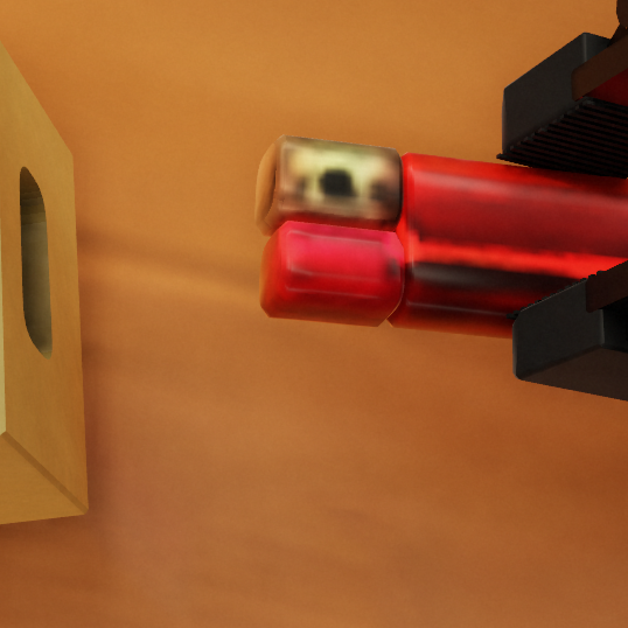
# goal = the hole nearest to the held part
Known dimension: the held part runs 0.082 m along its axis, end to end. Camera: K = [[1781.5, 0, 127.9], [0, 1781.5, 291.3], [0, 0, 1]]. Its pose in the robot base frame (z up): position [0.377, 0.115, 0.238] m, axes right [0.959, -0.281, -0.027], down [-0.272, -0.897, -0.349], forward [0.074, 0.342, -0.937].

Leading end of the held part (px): [263, 223]
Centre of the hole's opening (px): [35, 261]
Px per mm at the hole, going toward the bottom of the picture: 8.3
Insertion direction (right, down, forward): [-0.97, 0.14, 0.20]
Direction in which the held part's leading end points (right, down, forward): [-0.98, -0.10, -0.18]
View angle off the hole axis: 75 degrees
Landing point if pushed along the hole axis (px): [35, 256]
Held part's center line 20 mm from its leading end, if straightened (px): [434, 197]
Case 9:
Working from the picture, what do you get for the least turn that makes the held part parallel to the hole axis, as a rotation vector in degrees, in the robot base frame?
[-7, -25, 5]
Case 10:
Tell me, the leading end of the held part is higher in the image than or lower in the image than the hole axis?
Higher
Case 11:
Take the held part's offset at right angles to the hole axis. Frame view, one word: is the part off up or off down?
up
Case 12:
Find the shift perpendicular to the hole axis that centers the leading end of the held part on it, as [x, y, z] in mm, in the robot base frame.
[-0.1, -0.6, -0.1]
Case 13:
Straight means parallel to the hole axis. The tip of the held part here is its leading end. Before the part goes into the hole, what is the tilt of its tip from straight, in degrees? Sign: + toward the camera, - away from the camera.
+22°
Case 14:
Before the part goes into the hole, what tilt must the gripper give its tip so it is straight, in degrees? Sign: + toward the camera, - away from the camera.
-22°
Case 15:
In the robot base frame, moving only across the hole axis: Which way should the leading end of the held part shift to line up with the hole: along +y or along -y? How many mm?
0.6 mm -y
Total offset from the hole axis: 0.6 mm
